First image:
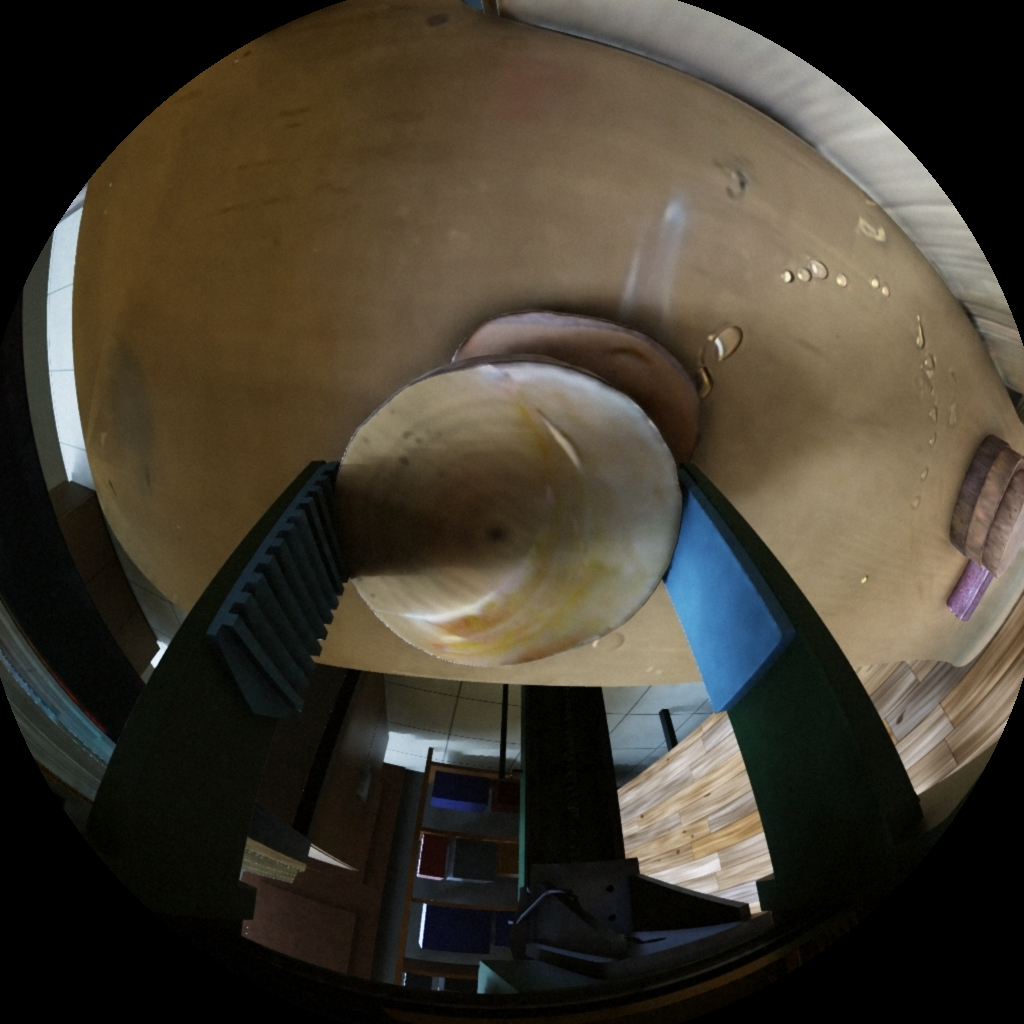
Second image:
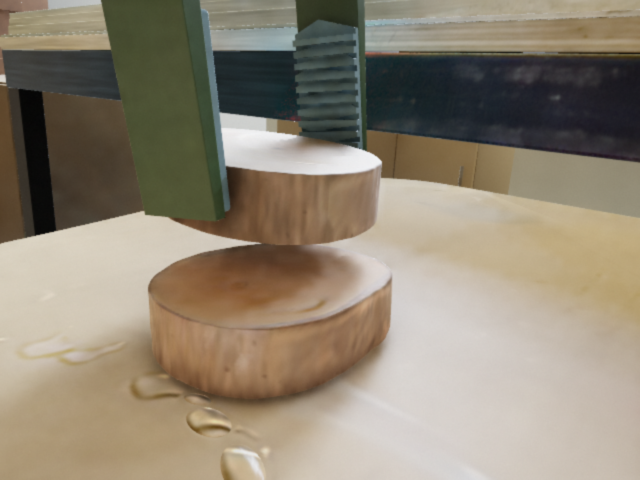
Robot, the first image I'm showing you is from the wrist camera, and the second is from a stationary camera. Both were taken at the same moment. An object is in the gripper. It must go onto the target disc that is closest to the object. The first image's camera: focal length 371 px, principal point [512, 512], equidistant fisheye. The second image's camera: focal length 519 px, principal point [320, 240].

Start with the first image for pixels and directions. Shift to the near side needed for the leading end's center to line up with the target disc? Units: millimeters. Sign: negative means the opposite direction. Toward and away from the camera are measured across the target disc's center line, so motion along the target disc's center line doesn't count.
14

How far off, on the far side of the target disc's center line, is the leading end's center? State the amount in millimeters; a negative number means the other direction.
14

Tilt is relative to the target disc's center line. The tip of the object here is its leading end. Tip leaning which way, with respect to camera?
Away from the camera.

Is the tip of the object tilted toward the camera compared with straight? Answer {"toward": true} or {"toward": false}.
{"toward": false}
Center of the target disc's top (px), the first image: [578, 420]
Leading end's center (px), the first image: [507, 505]
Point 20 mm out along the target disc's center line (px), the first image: [592, 445]
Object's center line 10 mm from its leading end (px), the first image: [506, 524]
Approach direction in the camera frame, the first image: [0.02, -0.49, 0.87]
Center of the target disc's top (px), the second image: [278, 276]
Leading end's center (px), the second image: [264, 205]
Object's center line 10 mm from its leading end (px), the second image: [267, 174]
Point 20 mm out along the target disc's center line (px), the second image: [280, 207]
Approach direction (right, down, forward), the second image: [-0.05, 0.96, 0.29]
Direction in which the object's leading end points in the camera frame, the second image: [-0.12, 0.94, 0.32]
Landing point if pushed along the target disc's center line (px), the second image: [263, 249]
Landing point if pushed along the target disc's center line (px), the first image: [509, 480]
